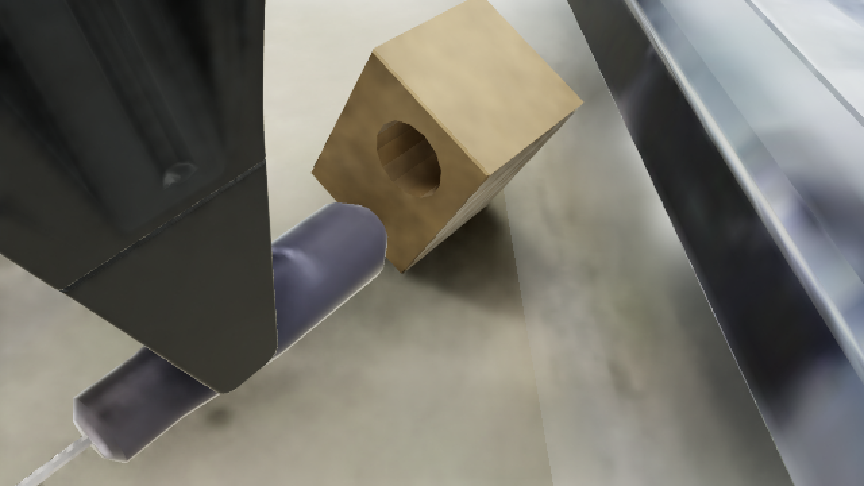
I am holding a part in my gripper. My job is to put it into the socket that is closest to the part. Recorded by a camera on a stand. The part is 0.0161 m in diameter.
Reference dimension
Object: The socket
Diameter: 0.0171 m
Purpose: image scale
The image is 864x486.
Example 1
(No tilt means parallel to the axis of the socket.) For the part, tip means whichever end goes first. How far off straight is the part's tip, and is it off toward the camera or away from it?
2°, toward the camera

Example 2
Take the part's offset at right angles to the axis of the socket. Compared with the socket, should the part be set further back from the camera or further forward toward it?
Further back

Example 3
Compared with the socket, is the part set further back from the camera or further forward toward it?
Further forward

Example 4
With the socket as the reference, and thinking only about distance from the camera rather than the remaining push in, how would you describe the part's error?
Closer to the camera than the target

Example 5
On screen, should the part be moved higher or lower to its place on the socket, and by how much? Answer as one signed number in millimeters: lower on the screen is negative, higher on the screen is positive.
+6.3 mm
